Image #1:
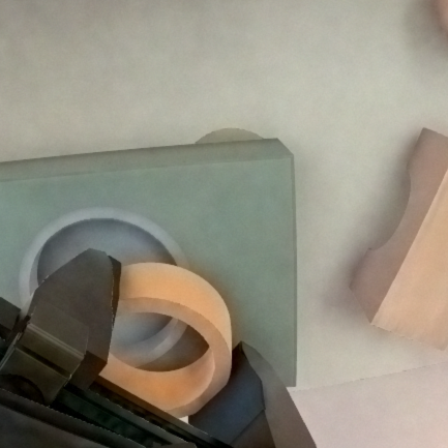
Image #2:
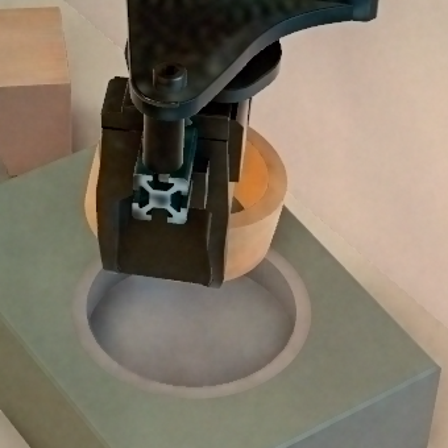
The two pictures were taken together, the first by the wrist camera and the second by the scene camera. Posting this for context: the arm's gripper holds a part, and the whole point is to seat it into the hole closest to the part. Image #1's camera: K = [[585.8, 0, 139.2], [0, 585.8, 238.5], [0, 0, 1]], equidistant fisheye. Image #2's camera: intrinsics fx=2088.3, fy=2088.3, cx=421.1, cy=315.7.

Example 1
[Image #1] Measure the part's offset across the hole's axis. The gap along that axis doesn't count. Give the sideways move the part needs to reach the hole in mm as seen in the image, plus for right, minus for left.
-15.7 mm

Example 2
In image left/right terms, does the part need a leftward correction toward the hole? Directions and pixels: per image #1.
Yes

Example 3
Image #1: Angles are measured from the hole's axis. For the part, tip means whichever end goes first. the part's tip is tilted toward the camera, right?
yes

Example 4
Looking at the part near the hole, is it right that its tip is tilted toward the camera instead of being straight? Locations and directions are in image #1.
Yes

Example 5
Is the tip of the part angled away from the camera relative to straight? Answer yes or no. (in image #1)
no

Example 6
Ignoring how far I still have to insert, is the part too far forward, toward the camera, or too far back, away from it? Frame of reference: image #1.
It's too far back.
